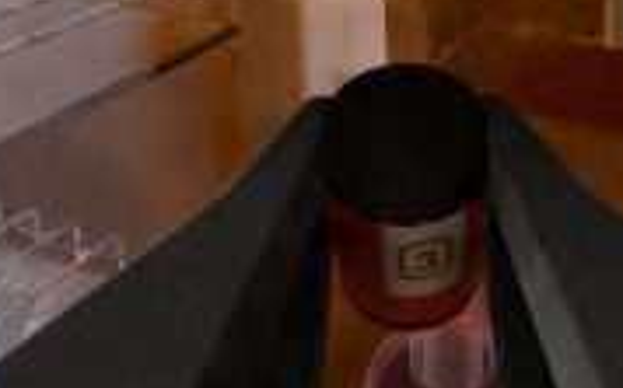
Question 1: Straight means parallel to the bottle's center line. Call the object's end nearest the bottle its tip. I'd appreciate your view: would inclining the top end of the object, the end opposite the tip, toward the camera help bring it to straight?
No
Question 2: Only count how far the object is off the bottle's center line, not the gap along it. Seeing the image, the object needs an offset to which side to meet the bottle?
The right
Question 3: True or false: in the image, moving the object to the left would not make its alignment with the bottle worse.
False
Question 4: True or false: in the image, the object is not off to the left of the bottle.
False
